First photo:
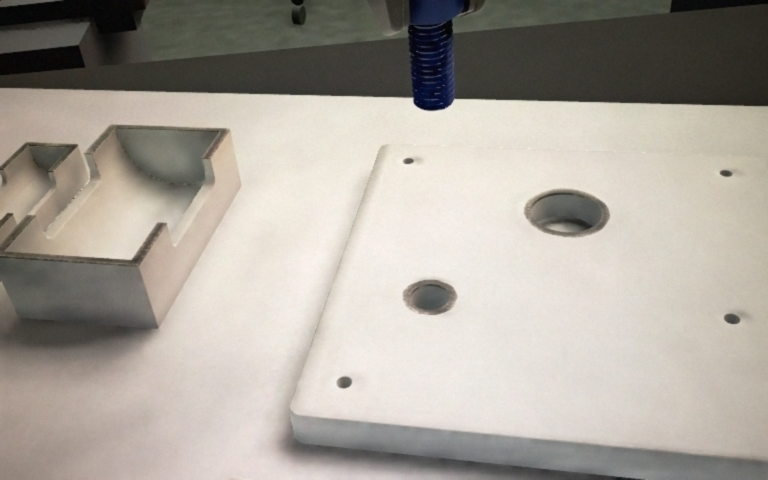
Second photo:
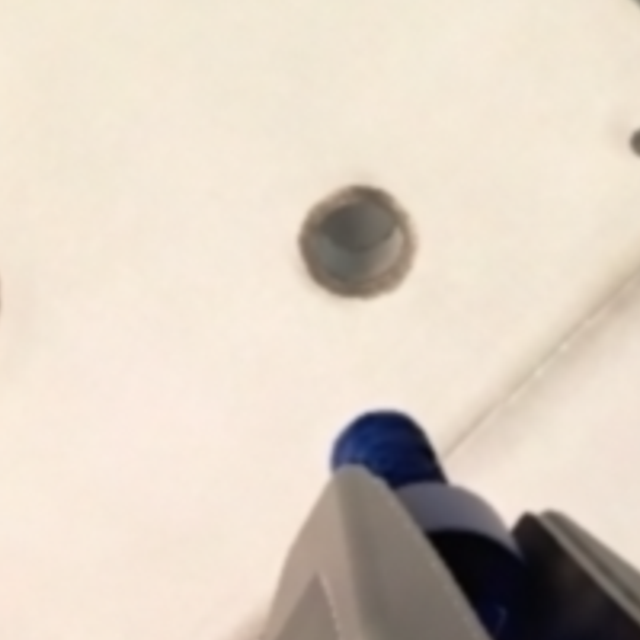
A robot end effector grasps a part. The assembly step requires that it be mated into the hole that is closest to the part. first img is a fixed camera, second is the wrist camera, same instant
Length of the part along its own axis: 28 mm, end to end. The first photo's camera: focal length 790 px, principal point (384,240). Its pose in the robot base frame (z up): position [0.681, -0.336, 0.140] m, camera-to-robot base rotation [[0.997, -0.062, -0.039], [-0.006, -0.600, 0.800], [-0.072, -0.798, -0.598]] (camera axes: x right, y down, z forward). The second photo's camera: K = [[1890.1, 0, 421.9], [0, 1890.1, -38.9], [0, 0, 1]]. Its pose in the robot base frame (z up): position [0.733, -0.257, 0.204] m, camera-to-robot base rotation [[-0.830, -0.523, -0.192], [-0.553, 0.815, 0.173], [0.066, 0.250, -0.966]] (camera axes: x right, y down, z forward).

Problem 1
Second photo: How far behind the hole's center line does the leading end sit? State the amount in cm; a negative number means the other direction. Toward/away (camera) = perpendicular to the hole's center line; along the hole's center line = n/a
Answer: -0.46

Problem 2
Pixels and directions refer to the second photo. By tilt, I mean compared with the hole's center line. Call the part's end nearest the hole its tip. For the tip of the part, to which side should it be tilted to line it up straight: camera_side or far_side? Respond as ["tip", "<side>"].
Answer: ["tip", "camera_side"]

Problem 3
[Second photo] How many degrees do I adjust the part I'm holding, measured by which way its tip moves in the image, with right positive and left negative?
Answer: 7°

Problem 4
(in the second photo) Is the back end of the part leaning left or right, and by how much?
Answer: Right, 7°
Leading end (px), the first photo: (434,100)
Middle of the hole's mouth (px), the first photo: (429,296)
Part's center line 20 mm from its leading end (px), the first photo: (428,6)
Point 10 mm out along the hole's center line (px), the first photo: (428,263)
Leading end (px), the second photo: (379,456)
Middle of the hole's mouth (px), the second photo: (358,243)
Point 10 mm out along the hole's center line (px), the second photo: (361,282)
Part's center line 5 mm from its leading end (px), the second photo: (389,481)
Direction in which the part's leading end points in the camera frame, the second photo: [-0.17, -0.12, 0.98]
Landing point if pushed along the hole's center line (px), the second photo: (357,202)
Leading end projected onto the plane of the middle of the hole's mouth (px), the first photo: (442,306)
